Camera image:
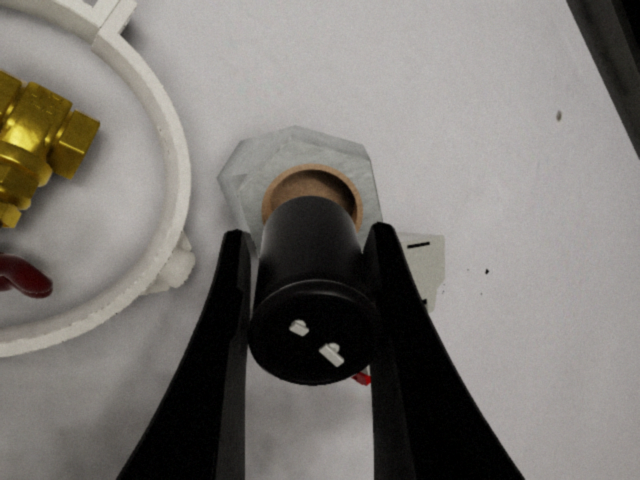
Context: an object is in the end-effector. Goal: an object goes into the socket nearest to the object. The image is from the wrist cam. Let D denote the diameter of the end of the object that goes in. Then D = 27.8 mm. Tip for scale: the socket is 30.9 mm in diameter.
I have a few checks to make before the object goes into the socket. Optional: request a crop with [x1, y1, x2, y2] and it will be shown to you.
[150, 110, 440, 400]
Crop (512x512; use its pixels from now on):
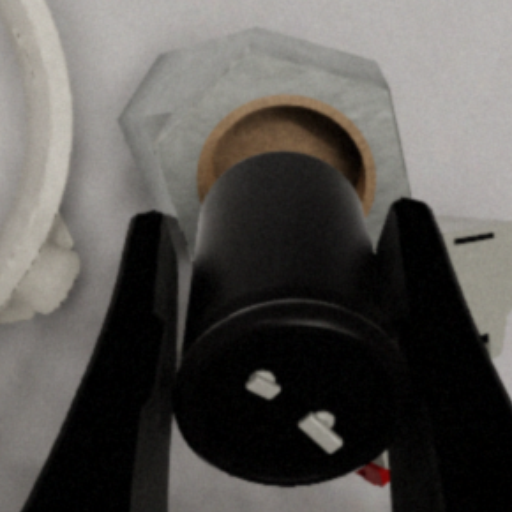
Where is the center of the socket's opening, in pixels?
(286, 183)
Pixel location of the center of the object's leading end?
(281, 221)
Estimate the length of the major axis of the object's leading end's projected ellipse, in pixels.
161 px
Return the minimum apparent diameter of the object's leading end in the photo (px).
138 px
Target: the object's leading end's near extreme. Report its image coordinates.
(286, 148)
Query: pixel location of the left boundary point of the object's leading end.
(200, 219)
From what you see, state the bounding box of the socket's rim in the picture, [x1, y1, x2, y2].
[207, 104, 366, 254]
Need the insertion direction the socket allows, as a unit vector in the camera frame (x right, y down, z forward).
[0.00, -0.41, 0.91]
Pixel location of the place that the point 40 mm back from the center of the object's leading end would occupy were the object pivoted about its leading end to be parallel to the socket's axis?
(273, 353)
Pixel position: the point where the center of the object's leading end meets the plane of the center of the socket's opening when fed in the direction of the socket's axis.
(283, 183)
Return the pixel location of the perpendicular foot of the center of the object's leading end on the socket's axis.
(284, 220)
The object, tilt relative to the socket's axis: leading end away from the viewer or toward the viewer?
Toward
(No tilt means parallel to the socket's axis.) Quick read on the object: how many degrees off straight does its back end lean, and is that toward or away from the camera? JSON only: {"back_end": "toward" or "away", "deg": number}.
{"back_end": "away", "deg": 7}
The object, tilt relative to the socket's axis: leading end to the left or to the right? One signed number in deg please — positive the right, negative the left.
-3
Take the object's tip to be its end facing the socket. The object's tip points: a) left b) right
a
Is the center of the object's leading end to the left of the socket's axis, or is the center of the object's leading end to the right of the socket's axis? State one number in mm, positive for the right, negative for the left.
-0.5
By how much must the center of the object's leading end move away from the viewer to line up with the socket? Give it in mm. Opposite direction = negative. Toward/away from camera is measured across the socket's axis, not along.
-0.2
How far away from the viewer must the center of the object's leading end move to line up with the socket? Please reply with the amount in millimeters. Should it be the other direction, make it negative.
-0.2
